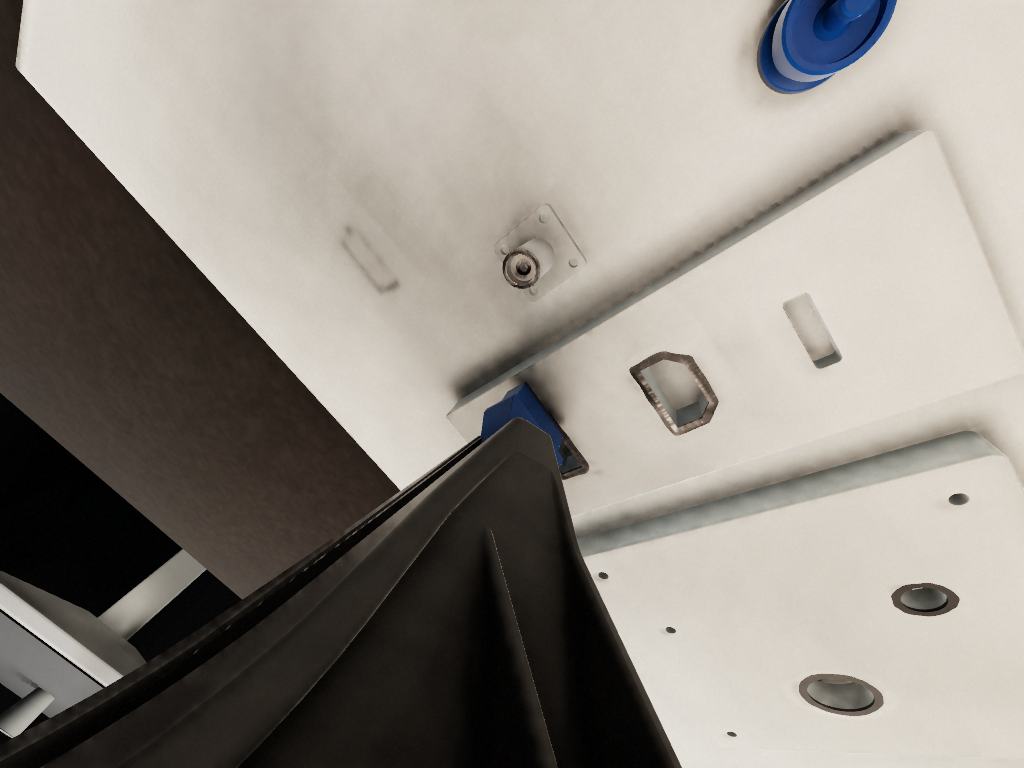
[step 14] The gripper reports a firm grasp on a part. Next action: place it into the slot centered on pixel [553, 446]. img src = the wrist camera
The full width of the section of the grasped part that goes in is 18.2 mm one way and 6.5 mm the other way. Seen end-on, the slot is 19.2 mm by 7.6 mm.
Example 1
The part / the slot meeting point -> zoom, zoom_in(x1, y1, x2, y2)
zoom_in(430, 270, 670, 510)
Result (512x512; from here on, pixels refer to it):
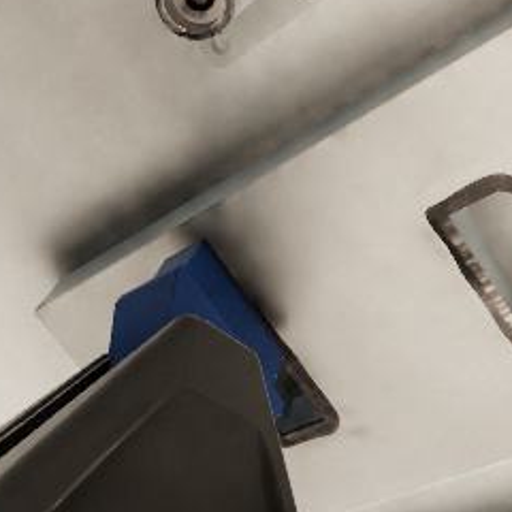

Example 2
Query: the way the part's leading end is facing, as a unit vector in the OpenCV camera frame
[0.32, -0.45, 0.83]

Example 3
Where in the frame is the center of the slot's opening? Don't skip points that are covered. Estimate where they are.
(262, 376)

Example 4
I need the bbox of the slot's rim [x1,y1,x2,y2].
[199, 311, 326, 437]

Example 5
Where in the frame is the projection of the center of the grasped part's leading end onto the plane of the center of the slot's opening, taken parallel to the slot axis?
(231, 294)

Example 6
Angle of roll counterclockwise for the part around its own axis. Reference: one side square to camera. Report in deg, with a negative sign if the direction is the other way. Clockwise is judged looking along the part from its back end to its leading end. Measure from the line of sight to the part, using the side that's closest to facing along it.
-31

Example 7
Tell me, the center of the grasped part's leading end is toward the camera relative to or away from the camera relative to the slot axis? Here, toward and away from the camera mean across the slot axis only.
toward

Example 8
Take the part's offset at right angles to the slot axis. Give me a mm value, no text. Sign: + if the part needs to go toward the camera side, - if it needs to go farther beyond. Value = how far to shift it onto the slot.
-10.3

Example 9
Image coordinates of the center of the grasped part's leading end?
(226, 304)

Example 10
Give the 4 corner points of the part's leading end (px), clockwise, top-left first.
(165, 259), (204, 237), (286, 350), (246, 368)

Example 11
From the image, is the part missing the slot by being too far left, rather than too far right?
Yes

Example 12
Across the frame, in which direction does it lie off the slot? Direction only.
left
